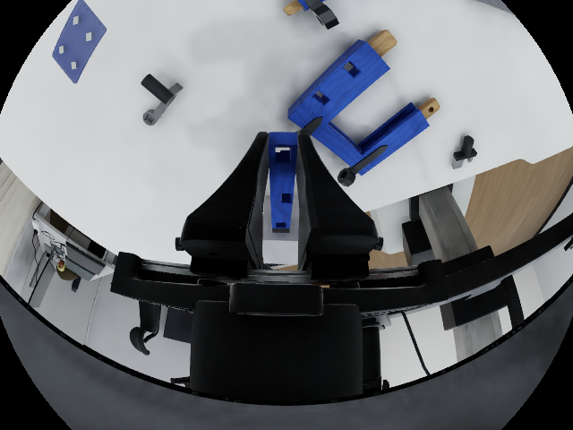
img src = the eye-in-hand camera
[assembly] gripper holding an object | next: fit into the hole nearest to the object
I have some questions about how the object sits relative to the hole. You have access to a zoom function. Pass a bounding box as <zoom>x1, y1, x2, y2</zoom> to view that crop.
<zoom>220, 140, 320, 240</zoom>
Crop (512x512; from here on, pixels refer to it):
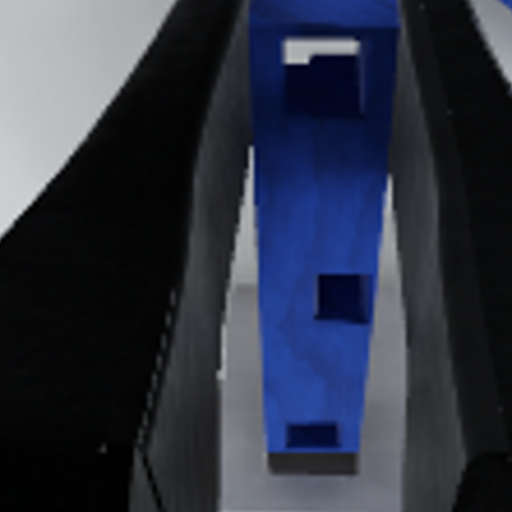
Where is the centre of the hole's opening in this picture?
[311, 444]
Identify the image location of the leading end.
[311, 423]
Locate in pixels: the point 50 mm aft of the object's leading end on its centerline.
[317, 239]
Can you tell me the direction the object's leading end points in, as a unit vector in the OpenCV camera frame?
[-0.04, 0.53, 0.85]
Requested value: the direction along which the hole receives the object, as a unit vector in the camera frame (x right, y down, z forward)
[-0.03, 0.62, 0.79]
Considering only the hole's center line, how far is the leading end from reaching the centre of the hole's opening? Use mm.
7 mm
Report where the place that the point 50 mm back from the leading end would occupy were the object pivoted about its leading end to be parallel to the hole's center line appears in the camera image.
[315, 212]
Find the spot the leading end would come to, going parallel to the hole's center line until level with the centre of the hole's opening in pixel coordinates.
[311, 447]
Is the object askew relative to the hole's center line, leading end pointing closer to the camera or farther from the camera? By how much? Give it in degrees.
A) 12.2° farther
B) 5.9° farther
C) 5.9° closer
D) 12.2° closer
B
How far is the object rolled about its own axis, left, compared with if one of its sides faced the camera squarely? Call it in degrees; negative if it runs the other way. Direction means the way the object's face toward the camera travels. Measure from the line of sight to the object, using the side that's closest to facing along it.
-2.3
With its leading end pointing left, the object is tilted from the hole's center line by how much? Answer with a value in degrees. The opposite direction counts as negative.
+0.3
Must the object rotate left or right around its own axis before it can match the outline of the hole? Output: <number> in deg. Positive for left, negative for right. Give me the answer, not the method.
+2.9
